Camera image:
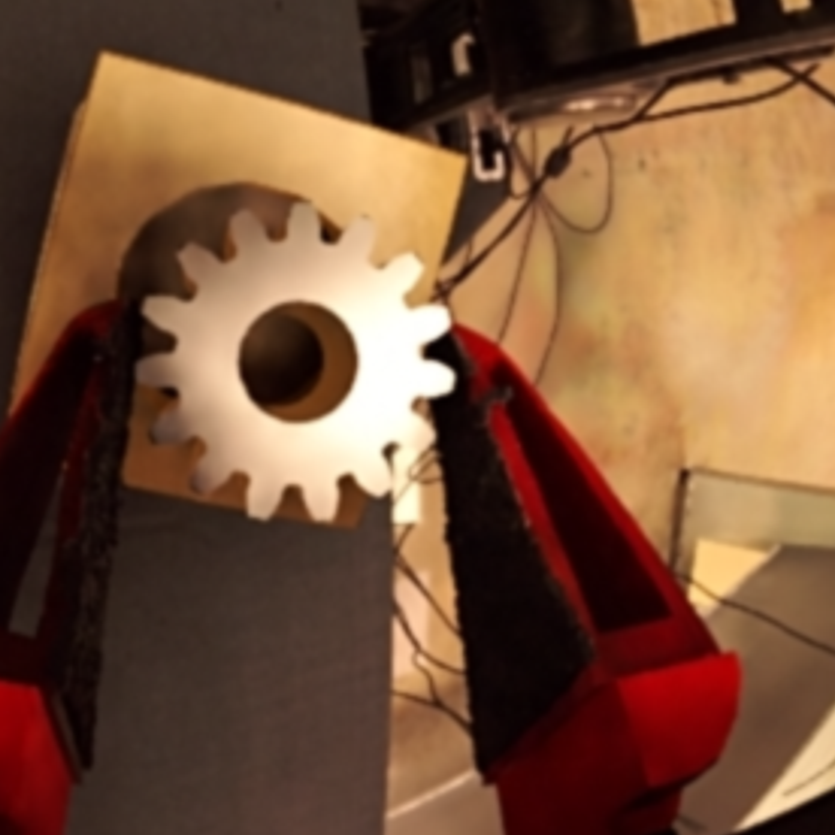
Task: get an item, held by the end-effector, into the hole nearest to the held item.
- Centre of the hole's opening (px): [240, 313]
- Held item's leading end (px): [277, 360]
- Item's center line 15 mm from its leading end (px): [289, 361]
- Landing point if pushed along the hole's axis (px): [272, 352]
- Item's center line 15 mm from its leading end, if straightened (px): [295, 385]

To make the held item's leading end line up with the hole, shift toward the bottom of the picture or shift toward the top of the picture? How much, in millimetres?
7.0 mm up

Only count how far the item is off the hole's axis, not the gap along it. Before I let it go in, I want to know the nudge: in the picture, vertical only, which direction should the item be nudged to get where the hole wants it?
Up

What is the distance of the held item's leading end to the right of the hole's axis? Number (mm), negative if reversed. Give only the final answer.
5.5

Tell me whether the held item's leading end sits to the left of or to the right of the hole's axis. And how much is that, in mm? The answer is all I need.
5.5 mm right

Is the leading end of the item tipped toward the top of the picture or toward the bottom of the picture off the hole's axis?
Down

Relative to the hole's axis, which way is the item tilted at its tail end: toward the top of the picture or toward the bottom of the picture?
Up

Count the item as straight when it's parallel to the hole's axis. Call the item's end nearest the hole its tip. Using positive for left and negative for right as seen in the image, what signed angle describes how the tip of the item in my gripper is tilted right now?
-3°

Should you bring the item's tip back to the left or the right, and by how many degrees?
The left, 3°
